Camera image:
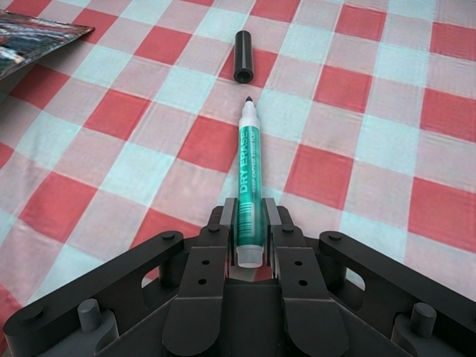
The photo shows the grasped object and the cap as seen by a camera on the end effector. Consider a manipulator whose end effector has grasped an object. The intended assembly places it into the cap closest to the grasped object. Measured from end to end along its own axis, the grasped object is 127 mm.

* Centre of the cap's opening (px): [243, 76]
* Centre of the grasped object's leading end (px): [249, 96]
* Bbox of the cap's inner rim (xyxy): [236, 71, 250, 81]
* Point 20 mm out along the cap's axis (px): [243, 96]
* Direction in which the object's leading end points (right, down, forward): [0.02, -0.86, 0.50]
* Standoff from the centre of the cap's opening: 18.4 mm
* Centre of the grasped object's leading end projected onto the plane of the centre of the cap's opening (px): [248, 78]
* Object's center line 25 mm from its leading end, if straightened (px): [249, 123]
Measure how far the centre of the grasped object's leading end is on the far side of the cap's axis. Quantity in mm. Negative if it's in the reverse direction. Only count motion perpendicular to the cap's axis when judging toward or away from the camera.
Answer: 2.2
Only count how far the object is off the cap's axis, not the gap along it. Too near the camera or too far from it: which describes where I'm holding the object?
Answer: Too far from it.
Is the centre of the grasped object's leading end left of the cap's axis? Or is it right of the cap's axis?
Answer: Right
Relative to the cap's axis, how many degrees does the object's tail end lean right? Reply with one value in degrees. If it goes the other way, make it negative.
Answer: -0.5
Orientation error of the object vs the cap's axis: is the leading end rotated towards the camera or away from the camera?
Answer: Away
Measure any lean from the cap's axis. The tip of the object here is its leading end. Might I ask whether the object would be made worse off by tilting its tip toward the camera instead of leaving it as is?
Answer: No
